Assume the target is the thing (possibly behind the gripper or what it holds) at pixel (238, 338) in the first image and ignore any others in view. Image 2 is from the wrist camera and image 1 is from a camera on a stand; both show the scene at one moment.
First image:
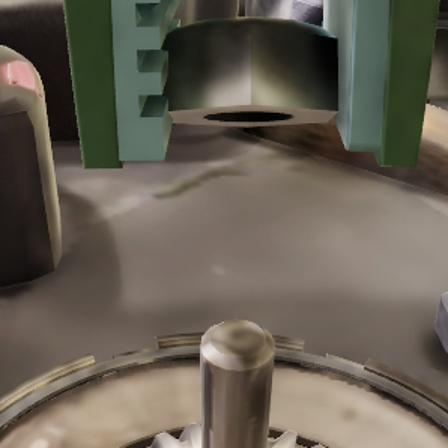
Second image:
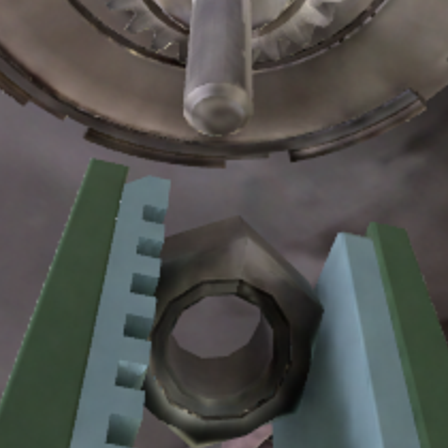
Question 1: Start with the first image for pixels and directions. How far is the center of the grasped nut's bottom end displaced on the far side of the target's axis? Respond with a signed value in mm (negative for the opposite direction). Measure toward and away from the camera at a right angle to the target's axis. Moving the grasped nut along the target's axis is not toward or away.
0
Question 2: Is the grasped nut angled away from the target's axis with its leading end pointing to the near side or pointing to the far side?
near side
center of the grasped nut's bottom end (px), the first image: (249, 117)
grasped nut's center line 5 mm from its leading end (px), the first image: (248, 68)
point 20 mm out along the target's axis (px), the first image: (243, 196)
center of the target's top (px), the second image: (217, 116)
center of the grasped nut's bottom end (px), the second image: (213, 311)
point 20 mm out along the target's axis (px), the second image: (213, 238)
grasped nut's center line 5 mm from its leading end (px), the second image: (218, 333)
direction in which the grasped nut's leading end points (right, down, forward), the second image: [-0.11, -0.03, 0.99]
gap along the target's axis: 29 mm
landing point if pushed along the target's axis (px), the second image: (219, 115)
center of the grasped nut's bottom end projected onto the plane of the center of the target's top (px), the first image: (239, 336)
